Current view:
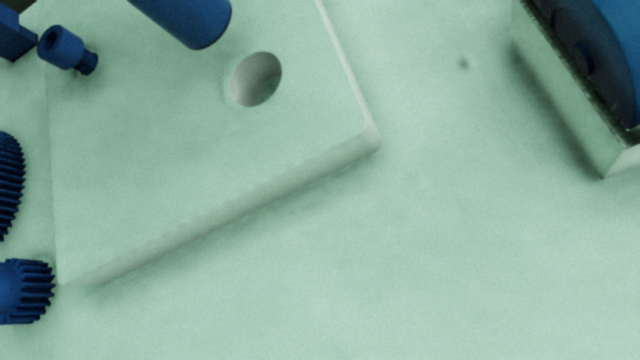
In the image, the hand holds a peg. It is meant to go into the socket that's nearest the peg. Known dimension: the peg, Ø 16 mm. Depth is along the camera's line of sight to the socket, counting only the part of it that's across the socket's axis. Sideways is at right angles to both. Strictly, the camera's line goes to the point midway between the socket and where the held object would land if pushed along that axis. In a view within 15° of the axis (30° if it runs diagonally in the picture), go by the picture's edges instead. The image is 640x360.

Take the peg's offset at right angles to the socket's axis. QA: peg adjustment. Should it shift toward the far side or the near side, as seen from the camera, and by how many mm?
Near side, 8.0 mm

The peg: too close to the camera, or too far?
Too far

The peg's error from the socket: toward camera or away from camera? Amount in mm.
Away from camera, 8.0 mm.

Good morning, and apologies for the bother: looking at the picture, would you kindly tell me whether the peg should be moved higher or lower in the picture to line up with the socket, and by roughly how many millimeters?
Lower, by 2.5 mm

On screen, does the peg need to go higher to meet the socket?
No
